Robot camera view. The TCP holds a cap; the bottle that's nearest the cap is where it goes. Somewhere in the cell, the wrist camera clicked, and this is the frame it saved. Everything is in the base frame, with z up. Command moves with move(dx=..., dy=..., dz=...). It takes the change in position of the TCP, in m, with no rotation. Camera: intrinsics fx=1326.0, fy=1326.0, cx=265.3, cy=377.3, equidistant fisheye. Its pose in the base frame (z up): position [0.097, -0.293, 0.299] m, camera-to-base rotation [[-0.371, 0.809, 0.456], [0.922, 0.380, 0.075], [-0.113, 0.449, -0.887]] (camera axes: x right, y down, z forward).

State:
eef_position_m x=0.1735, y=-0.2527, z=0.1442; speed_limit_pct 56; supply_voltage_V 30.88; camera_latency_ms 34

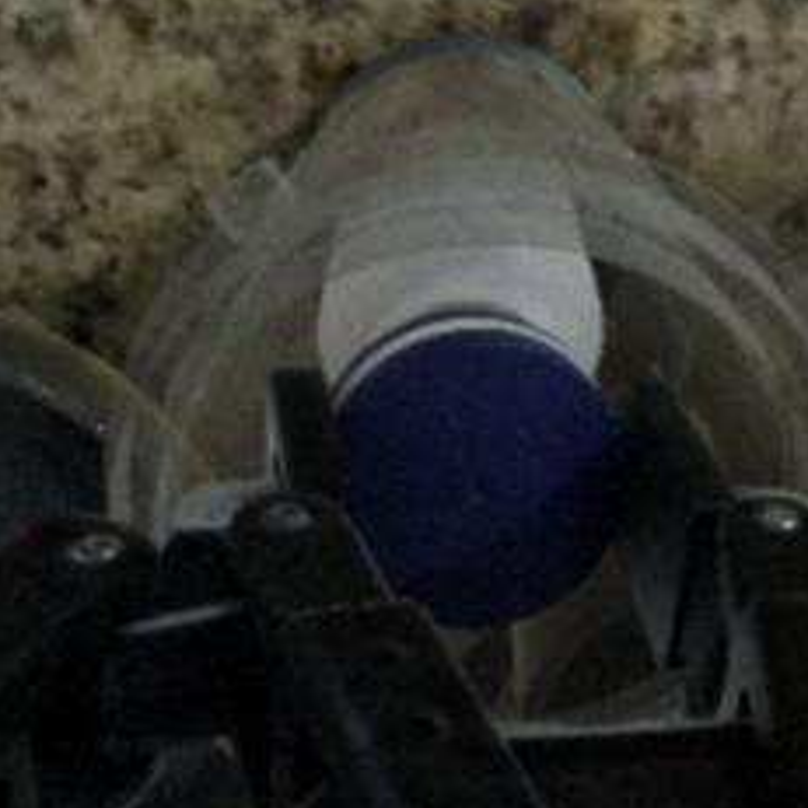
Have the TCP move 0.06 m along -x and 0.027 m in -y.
move(dx=-0.0600, dy=-0.0270, dz=0.0000)
